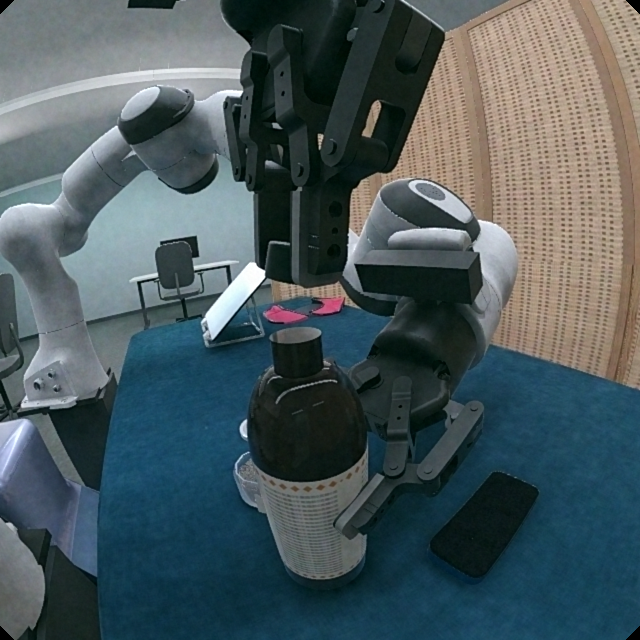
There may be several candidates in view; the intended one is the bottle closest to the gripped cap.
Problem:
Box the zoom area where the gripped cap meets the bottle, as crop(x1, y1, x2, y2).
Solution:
crop(230, 230, 350, 350)
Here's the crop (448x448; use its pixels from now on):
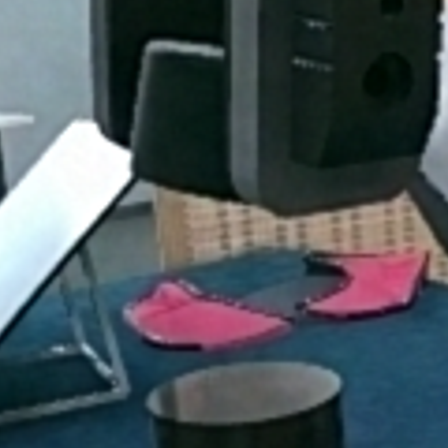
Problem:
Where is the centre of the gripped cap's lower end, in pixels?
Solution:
[241, 185]
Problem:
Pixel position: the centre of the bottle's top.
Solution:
[243, 389]
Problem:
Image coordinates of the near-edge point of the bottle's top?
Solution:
[246, 421]
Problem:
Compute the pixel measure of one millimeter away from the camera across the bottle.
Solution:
2.5
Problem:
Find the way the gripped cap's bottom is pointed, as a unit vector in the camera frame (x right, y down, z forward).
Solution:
[-0.17, 0.95, 0.27]
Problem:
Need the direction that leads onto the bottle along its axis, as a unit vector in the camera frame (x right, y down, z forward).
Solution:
[0.09, 0.96, 0.27]
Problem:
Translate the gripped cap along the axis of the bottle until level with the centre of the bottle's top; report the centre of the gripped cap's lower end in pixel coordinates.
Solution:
[261, 378]
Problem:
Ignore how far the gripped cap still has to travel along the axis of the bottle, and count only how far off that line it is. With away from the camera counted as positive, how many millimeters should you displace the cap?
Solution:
-4 mm
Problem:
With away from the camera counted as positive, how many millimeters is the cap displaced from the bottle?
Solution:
4 mm
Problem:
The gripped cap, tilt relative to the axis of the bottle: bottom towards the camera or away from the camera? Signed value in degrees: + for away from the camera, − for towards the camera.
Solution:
2
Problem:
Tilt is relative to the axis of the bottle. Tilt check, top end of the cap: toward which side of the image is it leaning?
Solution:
Right
